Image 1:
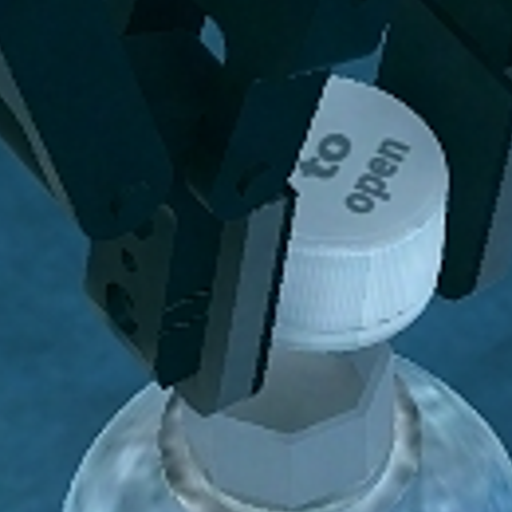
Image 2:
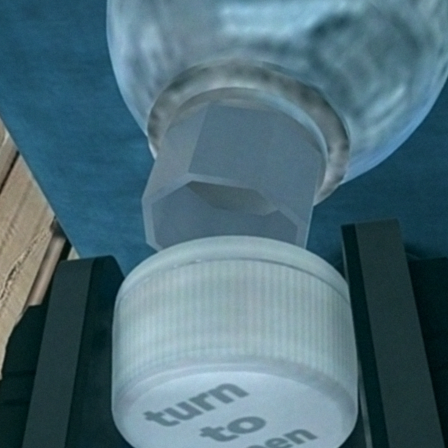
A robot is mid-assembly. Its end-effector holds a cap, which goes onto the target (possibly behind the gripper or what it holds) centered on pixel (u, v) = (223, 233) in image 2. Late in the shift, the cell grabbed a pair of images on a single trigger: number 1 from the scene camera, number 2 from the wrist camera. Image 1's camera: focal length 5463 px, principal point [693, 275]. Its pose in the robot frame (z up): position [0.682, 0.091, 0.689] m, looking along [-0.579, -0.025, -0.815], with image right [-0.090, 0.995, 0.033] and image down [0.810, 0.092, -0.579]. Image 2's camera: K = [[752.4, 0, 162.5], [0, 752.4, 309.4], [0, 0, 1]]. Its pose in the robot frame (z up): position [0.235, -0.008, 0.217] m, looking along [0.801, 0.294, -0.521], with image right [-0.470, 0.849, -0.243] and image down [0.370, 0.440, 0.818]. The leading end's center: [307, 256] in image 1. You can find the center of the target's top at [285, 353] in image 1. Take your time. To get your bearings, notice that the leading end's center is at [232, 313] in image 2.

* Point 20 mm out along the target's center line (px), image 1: [281, 256]
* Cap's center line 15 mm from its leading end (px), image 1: [323, 168]
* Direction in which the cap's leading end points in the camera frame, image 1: [-0.17, 0.68, 0.71]
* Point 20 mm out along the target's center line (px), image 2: [192, 350]
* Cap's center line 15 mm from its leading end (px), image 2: [232, 414]
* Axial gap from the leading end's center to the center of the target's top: 14.7 mm
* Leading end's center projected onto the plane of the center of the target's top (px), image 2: [252, 228]
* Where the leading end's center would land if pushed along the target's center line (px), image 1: [310, 327]
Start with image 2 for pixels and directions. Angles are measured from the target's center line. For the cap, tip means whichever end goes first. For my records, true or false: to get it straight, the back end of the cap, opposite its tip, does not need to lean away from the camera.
False
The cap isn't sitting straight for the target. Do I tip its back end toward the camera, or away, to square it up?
Away
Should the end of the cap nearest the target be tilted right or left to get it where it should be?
right
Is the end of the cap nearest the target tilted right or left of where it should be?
left
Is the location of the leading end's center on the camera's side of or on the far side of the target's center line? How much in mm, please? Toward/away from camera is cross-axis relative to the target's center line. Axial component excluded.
Camera's side, 2.7 mm
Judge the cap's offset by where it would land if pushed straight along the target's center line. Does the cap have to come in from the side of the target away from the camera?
No
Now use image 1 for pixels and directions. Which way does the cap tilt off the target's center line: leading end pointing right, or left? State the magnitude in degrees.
Left, 9 deg
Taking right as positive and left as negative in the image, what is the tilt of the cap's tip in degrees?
-9°
